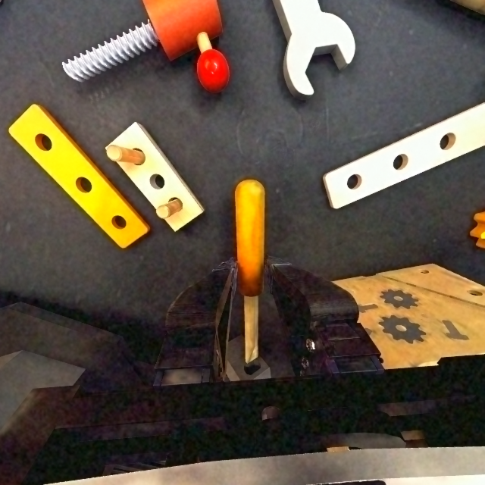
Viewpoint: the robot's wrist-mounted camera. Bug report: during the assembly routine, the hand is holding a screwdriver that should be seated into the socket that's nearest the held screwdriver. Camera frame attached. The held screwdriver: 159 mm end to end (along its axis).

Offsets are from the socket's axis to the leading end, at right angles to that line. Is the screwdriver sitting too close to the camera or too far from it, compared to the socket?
Too far
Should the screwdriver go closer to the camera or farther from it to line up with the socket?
Closer
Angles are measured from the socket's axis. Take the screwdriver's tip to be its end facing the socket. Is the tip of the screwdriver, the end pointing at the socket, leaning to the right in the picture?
No
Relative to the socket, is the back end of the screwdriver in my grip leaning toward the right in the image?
Yes
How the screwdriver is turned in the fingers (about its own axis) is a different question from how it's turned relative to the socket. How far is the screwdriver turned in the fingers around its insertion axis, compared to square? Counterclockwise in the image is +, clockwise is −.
31°
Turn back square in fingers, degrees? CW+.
+31°
